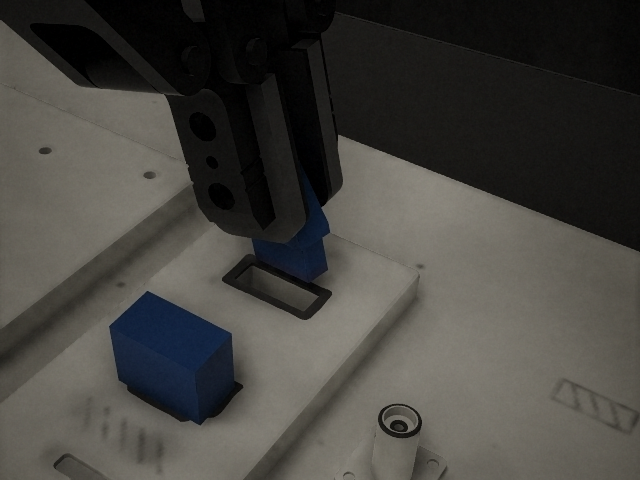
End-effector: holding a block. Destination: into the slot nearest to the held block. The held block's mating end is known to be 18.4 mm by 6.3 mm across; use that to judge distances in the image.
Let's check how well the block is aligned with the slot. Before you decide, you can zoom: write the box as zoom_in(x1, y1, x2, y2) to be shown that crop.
zoom_in(210, 190, 430, 410)
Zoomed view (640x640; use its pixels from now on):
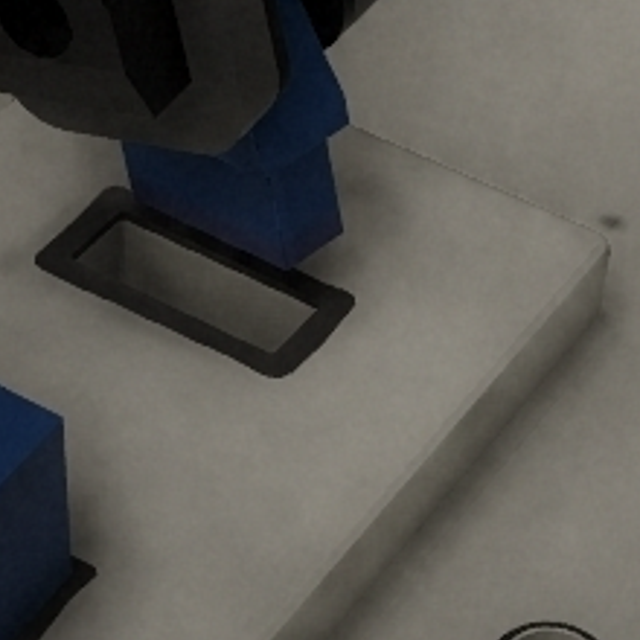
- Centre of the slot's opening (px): (195, 280)
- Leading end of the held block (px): (236, 214)
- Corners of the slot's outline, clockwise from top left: (67, 257), (121, 208), (324, 302), (273, 355)
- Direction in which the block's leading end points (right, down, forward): [0.16, 0.83, 0.53]
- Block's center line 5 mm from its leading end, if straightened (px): (239, 166)
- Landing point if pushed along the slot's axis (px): (235, 243)
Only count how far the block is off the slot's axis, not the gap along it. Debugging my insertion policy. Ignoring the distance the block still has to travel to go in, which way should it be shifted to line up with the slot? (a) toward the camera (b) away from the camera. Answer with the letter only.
a
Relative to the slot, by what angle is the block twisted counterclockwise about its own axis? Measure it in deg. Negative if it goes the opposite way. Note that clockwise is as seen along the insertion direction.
-13
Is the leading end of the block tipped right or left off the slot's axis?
Right
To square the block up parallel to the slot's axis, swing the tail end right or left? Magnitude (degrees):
Right, 12°
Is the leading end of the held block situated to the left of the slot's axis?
No
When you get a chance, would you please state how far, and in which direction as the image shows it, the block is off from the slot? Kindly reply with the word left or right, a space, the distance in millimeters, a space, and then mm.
right 3.0 mm
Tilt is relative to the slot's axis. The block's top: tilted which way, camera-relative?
Away from the camera.
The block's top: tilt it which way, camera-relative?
Toward the camera.
